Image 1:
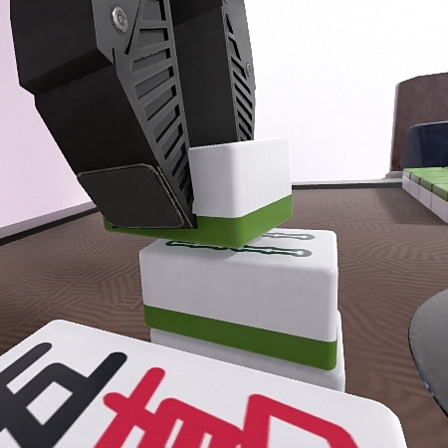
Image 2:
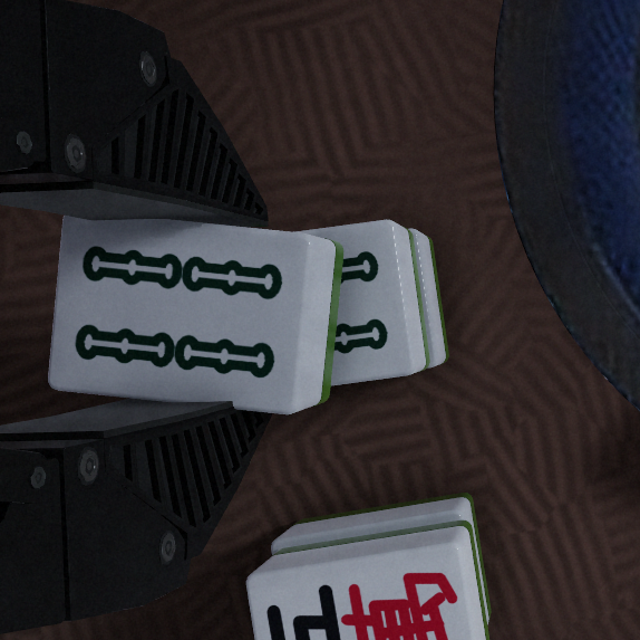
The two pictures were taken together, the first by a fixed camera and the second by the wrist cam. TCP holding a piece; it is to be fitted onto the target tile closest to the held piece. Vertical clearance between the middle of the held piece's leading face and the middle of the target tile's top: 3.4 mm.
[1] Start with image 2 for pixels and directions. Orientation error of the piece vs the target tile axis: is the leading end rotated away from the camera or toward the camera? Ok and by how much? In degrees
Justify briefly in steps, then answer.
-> If it were straight, the piece would be seen about 20° from end-on
It's seen about 21° from end-on
Its rear end leans 21 - 20 = 1° away from the camera, so its leading end points toward the camera
So: 1° toward

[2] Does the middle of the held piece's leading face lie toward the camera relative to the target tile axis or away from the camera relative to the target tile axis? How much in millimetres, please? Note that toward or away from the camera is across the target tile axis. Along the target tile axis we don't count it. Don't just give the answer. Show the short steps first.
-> Image 2: leading end at (227, 311), target tile at (296, 310)
Image 1: leading end at (192, 225), target tile at (236, 240)
Let g be the gap along the axis, d the offset away from image 2's camera, and s the offset downward in image 2
s ≈ 0.5 mm
In image 2 it looks 14.6 mm out along the axis: 0.27 g + 0.96 d = 14.6
In image 1 it looks 4.6 mm out along the axis: 0.96 g + 0.11 d - 0.26 s = 4.6
Solving: g = 3.3 mm, d = 14.3 mm
So: 14.3 mm away

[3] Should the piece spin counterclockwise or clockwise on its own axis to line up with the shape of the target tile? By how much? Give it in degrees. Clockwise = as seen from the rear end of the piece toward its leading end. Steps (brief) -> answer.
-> Across its leading end, its midline runs from (219, 392) to (234, 230)
Matched to the target tile, that would run from (238, 391) to (215, 231)
So it's rolled about 14° clockwise
So: 14° counterclockwise
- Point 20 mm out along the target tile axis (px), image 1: (234, 173)
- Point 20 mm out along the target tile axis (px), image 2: (268, 310)
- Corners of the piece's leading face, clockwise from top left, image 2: (123, 219), (346, 242), (330, 403), (108, 380)
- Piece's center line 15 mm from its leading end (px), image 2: (199, 311)
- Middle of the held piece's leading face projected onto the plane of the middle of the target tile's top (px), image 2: (232, 311)
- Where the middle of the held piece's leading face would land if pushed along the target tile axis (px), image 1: (193, 235)

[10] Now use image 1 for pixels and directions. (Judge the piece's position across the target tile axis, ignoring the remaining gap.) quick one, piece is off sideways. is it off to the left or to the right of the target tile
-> to the left

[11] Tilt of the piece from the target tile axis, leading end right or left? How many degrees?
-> 1° right
